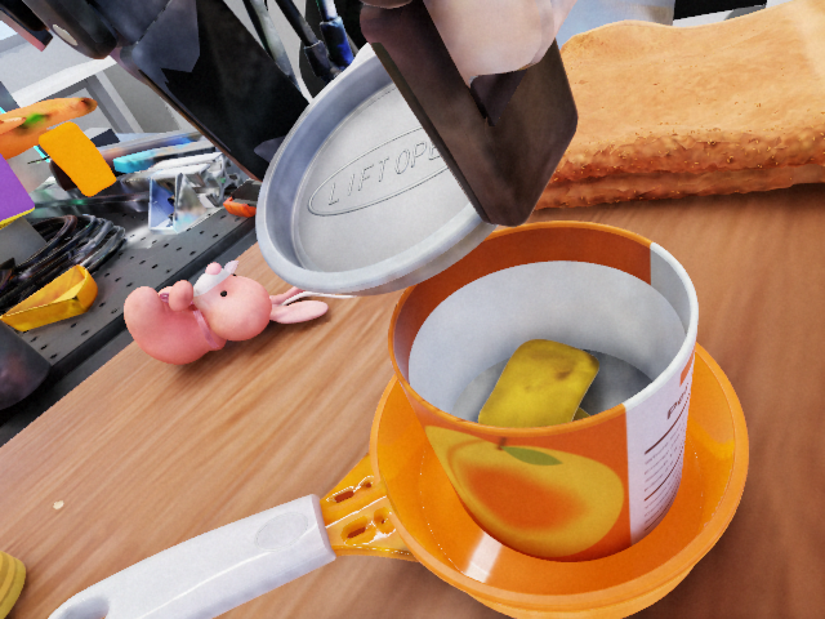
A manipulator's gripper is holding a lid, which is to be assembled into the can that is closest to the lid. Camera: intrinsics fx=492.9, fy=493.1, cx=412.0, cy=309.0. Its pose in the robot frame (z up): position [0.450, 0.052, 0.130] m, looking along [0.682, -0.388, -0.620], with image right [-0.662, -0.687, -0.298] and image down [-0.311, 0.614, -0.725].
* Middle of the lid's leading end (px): [404, 171]
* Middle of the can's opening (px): [527, 305]
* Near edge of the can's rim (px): [572, 421]
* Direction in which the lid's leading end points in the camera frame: [0.48, 0.44, 0.75]

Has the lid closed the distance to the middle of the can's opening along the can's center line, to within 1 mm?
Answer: No
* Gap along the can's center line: 30.1 mm
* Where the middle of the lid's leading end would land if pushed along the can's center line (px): [441, 281]
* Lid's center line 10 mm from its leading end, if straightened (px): [388, 125]

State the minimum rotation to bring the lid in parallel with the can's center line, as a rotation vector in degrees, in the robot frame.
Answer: [21, 3, 0]

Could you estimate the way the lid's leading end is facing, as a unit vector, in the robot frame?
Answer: [0.06, -0.35, -0.93]

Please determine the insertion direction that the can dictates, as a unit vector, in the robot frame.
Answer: [0.00, 0.00, -1.00]

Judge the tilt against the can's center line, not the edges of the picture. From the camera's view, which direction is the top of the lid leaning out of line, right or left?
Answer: Left

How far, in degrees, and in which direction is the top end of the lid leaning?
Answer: 13° to the left

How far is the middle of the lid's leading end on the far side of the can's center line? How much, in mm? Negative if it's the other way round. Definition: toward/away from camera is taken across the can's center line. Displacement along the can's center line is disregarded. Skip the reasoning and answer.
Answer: 17.0

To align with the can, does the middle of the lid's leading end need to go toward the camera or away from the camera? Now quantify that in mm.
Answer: Toward, 17.0 mm

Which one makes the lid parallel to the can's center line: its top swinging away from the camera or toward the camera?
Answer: Away

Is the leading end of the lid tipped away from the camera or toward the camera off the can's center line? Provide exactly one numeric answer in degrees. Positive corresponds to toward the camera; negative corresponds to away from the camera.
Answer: -16

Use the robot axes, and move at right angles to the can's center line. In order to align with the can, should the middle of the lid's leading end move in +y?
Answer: No
